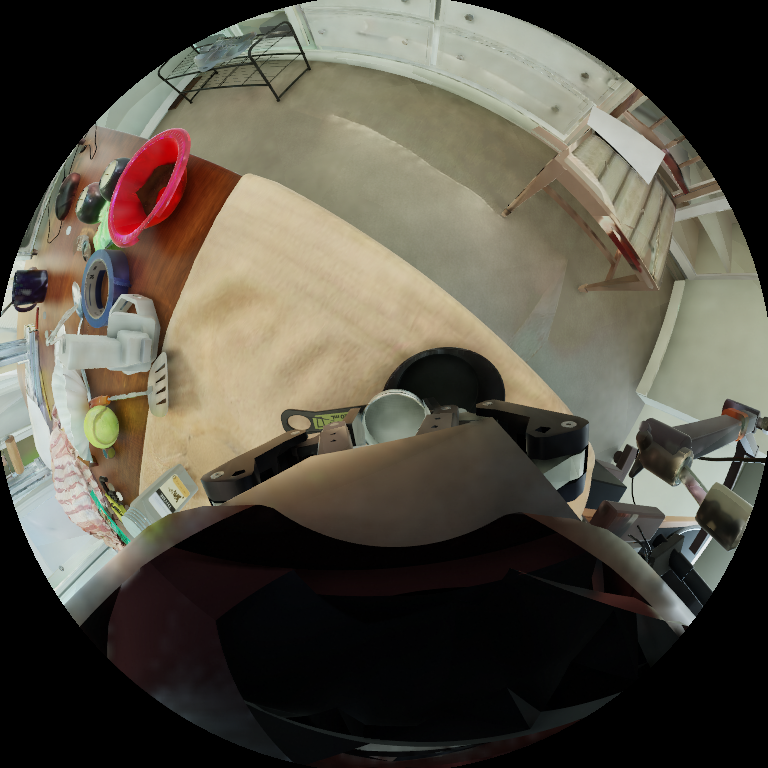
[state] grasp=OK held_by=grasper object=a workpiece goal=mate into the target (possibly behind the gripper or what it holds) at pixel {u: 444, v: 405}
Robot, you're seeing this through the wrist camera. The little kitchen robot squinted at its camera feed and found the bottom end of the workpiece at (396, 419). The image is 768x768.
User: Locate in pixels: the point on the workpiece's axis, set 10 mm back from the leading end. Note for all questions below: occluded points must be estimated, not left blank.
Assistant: (395, 425)

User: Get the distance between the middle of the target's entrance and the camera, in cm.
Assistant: 19.0 cm

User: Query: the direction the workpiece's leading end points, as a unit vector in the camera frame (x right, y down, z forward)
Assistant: [0.06, -0.25, 0.97]

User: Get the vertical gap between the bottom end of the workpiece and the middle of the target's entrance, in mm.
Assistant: 14.6 mm

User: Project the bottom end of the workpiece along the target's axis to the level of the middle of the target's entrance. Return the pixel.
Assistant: (396, 412)

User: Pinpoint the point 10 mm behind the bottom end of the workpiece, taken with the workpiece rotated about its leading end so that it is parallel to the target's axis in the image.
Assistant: (395, 425)
